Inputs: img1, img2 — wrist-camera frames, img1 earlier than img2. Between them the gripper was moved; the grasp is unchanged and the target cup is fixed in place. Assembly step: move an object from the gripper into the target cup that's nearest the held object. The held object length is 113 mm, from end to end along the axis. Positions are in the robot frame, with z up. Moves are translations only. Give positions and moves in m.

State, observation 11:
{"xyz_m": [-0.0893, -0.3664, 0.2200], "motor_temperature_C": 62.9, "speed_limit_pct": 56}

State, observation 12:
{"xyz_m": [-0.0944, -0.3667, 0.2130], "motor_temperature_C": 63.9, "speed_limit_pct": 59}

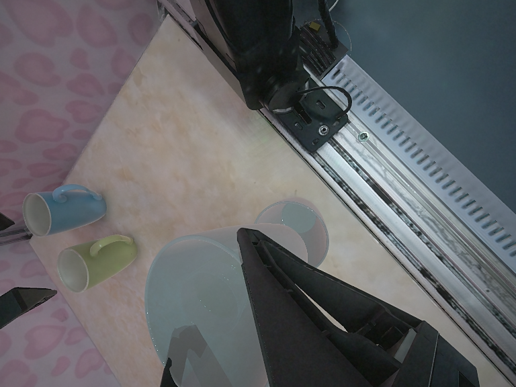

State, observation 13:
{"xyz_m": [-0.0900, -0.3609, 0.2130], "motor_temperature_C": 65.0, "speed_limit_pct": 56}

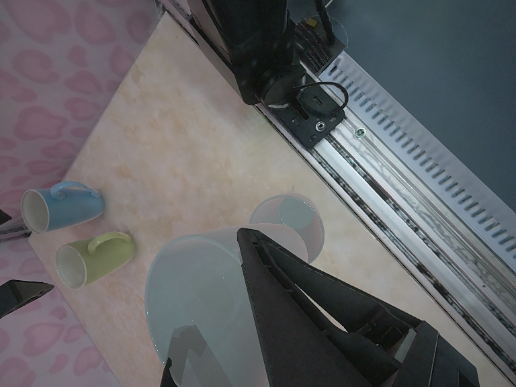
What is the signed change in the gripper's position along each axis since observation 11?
[-0.0007, 0.0055, -0.0070]
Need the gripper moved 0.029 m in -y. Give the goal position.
[-0.0900, -0.3899, 0.2130]
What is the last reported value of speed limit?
56%
